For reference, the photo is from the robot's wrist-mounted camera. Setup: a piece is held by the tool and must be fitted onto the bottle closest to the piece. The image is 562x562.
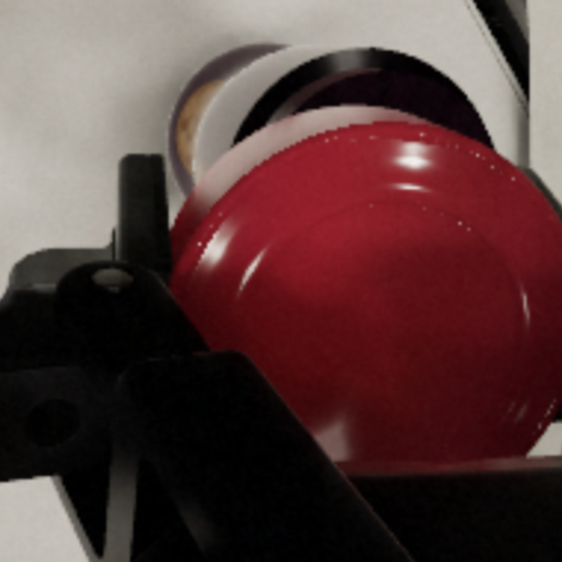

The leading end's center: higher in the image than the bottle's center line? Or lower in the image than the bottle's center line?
Lower

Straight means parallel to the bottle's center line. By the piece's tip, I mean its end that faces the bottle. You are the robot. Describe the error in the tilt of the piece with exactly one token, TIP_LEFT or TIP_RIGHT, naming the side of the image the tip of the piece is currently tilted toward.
TIP_RIGHT

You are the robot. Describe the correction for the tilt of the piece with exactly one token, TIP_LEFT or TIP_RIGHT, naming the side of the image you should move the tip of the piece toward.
TIP_LEFT

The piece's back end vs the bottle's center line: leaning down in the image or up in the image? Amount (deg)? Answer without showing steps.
Down, 2 degrees

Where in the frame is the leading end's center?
[346, 294]

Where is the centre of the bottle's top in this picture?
[382, 200]

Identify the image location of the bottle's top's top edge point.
[384, 69]

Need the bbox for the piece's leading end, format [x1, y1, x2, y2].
[156, 105, 526, 467]

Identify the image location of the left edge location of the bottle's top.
[253, 204]

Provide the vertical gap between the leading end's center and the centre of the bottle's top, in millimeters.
35.3 mm

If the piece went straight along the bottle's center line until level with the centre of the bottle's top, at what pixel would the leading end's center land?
[291, 245]

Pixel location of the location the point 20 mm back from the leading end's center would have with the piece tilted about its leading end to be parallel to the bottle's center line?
[390, 332]

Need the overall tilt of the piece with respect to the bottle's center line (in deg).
4 degrees
